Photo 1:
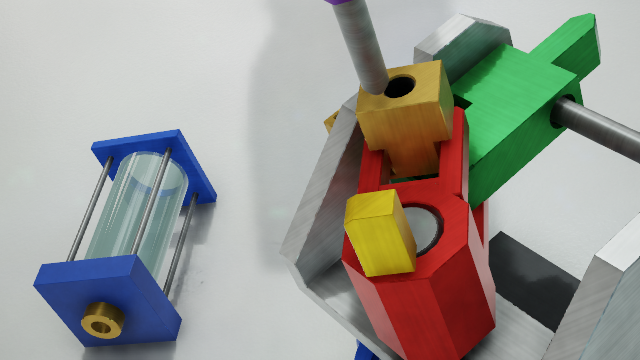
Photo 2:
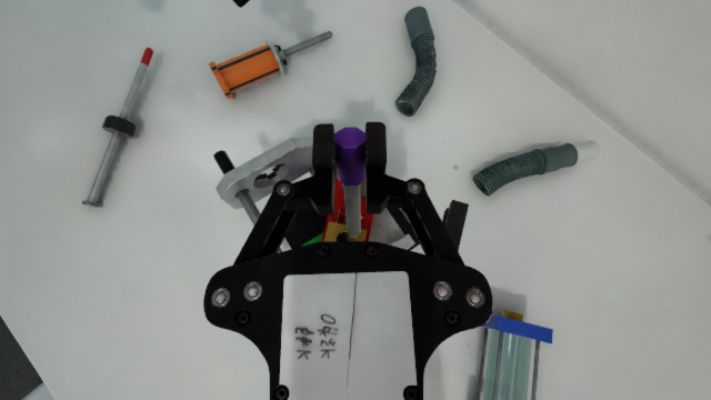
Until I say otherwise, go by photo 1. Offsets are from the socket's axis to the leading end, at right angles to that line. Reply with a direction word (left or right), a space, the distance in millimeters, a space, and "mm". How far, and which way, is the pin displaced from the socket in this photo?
left 5.8 mm
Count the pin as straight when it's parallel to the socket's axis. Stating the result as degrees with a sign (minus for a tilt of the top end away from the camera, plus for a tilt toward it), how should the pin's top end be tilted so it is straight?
-22°
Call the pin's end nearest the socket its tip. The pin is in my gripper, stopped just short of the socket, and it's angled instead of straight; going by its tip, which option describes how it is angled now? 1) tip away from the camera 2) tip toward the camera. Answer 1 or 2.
1
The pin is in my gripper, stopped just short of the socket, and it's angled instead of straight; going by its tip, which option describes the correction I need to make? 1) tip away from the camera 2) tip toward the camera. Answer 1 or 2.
2
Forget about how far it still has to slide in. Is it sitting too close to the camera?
Yes
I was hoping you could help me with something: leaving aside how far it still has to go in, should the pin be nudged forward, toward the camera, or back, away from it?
back
